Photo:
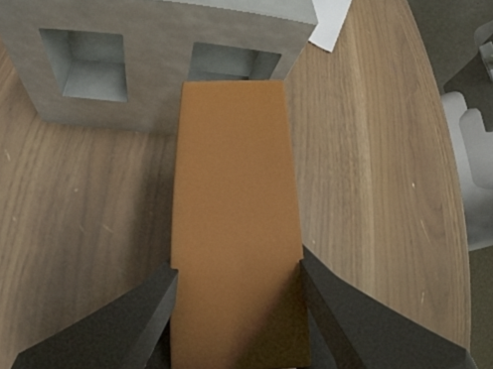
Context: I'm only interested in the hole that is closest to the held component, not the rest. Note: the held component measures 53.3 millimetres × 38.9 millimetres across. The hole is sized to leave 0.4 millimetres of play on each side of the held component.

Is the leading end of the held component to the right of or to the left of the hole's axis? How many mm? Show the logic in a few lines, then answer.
Leading end at (233, 116), hole at (226, 83)
Gap along the axis ≈ 22.2 mm
Pushed straight in, it lands at (232, 77)
Its miss has a component of 6.1 px right
Scale that way ≈ 2.04 px/mm
Offset = 6.1 / 2.04 = 3.0 mm
Answer: Right, 3.0 mm
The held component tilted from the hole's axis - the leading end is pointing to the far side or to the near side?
Far side
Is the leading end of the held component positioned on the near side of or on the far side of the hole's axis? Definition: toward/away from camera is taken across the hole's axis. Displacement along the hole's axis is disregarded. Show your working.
Leading end at (233, 116), hole at (226, 83)
Gap along the axis ≈ 22.2 mm
Pushed straight in, it lands at (232, 77)
Its miss has a component of 6.2 px to the near side
Scale that way ≈ 1.21 px/mm
Offset = 6.2 / 1.21 = 5.1 mm
Answer: Near side
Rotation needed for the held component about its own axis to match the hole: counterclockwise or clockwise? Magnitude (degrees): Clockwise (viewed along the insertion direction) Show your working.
Across its leading end, its midline runs from (190, 117) to (276, 115)
Matched to the hole, that would run from (190, 112) to (274, 121)
So it's rolled about 14° counterclockwise
Answer: Clockwise, 14°
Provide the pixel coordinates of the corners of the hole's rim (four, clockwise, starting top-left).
(193, 41), (282, 53), (250, 114), (182, 107)
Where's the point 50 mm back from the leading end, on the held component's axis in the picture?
(236, 228)
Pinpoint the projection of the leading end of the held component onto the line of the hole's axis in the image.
(227, 122)
